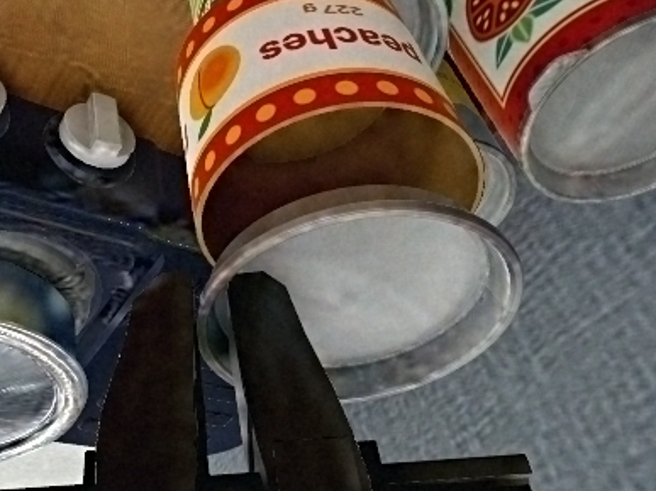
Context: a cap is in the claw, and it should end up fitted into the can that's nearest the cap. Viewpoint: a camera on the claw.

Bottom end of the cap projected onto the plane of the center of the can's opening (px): (328, 224)
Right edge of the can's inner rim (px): (479, 169)
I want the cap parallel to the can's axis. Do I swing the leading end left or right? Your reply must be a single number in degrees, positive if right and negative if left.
-2
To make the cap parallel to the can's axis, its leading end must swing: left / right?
Left
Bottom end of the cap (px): (347, 284)
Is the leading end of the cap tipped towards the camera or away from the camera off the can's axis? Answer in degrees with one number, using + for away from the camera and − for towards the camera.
2
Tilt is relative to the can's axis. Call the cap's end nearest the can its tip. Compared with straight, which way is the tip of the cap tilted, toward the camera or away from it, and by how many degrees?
Away from the camera, 2°
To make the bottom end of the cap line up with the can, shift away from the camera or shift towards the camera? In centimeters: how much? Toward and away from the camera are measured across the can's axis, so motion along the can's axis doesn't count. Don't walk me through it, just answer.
Towards, 0.32 cm
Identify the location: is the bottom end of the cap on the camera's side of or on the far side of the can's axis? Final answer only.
Far side
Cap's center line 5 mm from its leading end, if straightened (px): (353, 304)
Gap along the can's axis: 1.69 cm
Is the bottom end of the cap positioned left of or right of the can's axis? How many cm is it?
Left, 0.32 cm
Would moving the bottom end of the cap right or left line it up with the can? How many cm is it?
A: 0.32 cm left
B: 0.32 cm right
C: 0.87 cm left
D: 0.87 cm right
B
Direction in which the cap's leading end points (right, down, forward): [-0.06, -0.67, 0.74]
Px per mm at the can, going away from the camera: 2.8
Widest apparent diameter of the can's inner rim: 283 px
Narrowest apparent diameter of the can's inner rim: 180 px
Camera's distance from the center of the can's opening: 16.7 cm
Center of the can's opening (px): (338, 212)
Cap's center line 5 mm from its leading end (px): (353, 303)
